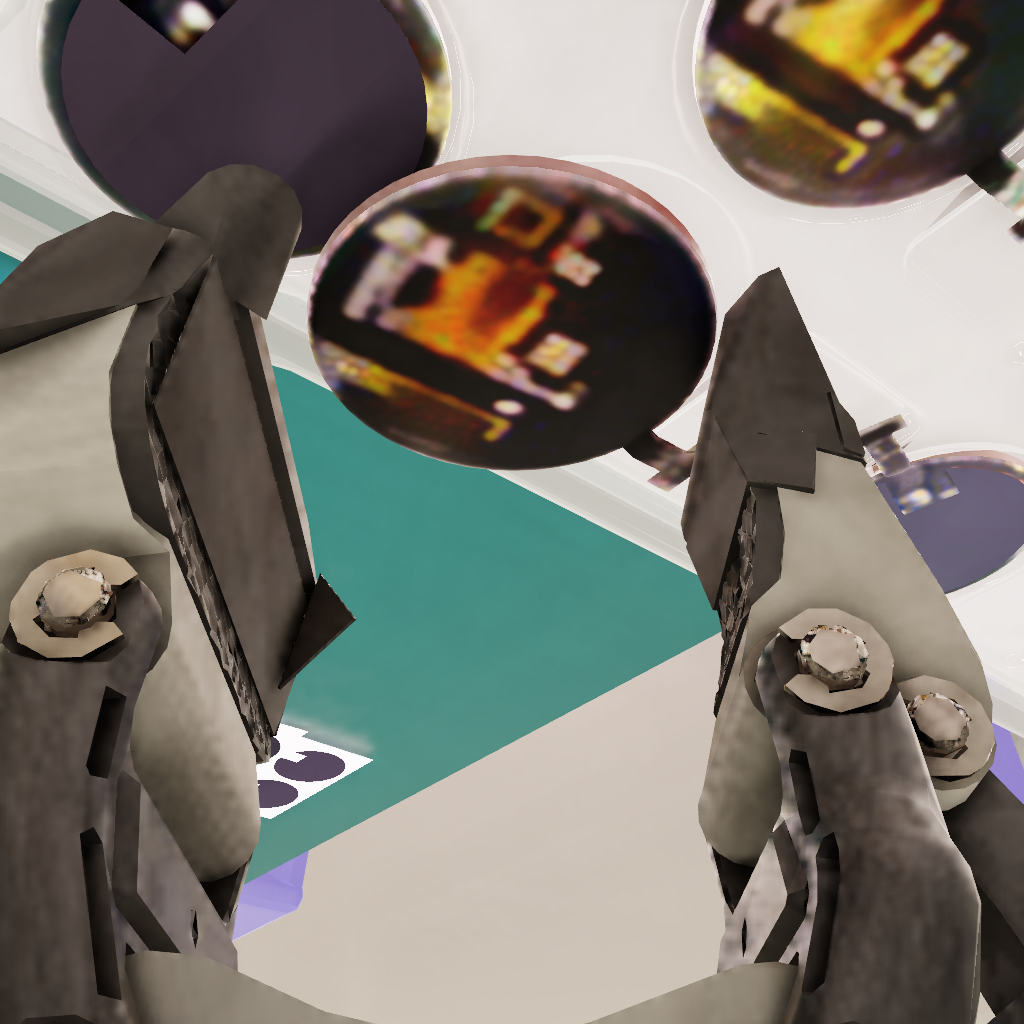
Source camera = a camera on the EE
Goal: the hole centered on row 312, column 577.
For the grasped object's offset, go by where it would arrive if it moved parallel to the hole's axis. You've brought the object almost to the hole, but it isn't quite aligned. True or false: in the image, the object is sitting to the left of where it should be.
True

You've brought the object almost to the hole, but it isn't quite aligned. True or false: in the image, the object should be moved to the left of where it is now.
False

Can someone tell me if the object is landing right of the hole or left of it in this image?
It's landing left of it.

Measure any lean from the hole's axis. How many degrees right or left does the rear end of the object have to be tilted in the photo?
5° right.

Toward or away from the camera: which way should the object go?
Away from the camera

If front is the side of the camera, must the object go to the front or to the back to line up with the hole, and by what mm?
To the back, 20.5 mm.
